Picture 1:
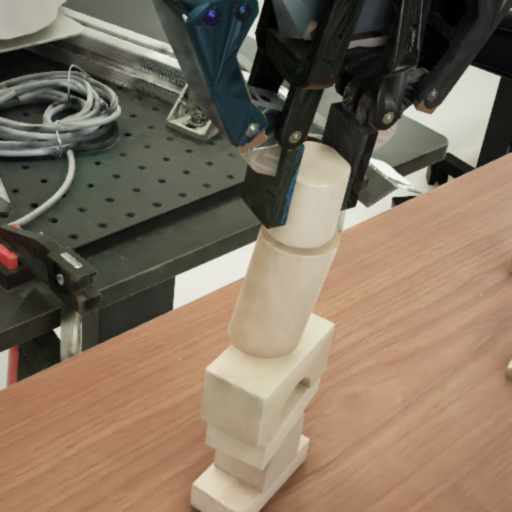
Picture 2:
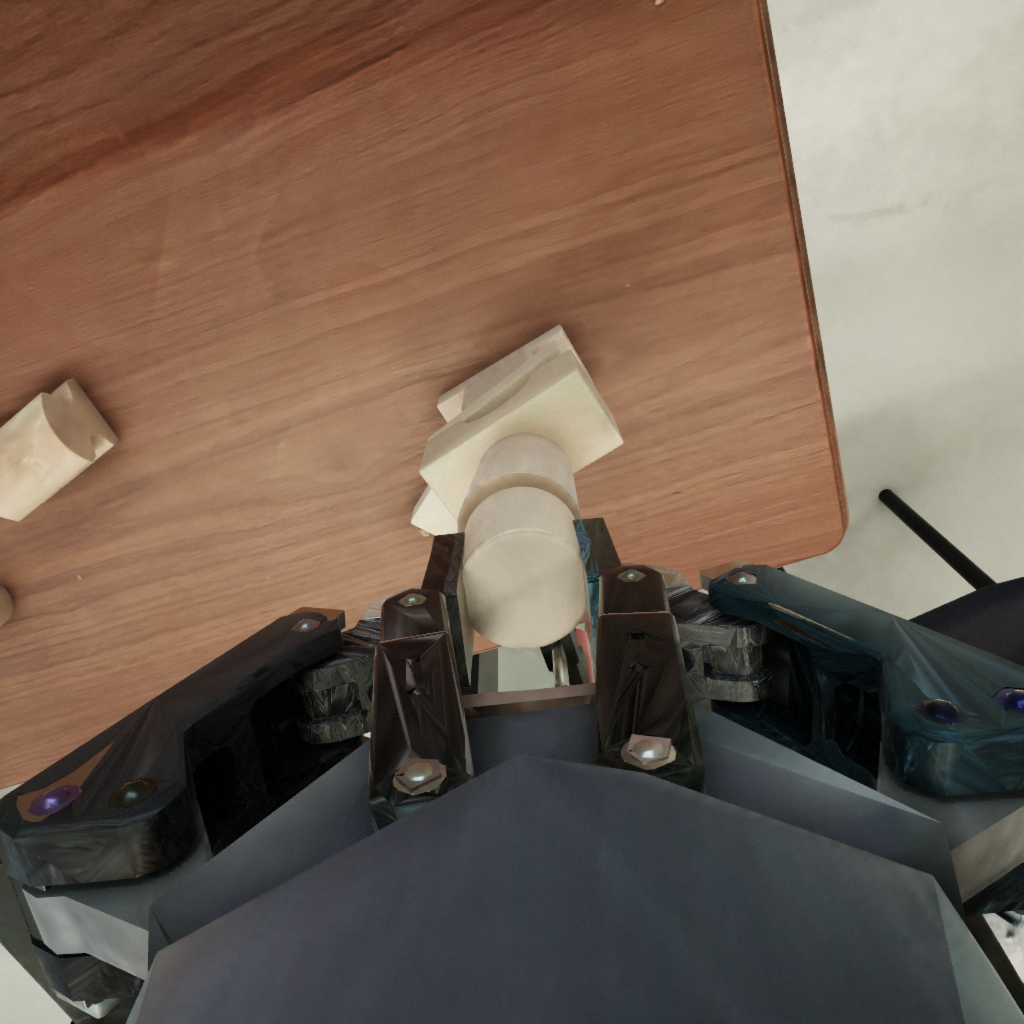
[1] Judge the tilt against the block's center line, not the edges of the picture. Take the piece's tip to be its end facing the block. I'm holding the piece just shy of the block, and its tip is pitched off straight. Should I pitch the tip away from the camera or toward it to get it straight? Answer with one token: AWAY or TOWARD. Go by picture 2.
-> TOWARD
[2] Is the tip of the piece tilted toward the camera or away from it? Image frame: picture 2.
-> away
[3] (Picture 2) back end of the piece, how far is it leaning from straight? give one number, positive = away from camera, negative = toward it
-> -6.0°
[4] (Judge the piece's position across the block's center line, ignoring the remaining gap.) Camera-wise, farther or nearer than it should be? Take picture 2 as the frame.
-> Farther
